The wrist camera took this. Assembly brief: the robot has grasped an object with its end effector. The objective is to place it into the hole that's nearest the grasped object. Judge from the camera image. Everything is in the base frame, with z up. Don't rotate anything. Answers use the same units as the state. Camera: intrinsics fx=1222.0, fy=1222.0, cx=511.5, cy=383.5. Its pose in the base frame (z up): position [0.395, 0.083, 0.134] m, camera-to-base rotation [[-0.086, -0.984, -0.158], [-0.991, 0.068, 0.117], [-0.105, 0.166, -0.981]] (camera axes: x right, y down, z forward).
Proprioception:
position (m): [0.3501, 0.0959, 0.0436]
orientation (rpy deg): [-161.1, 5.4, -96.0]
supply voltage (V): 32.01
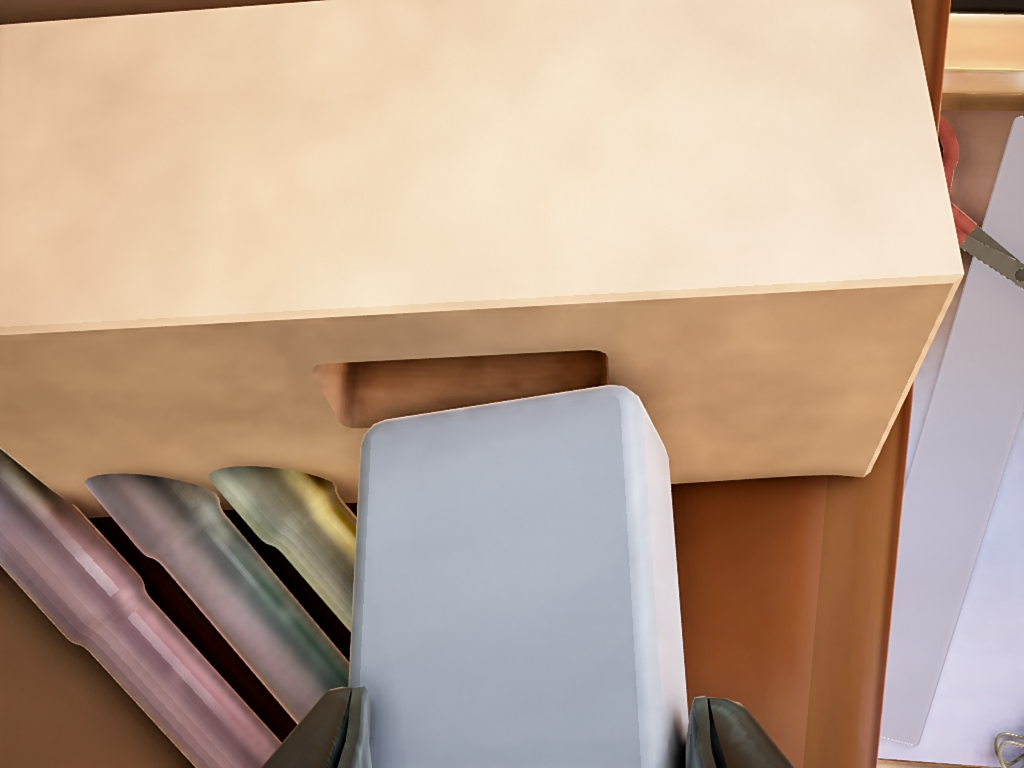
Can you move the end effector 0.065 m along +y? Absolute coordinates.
[0.3501, 0.1609, 0.0436]
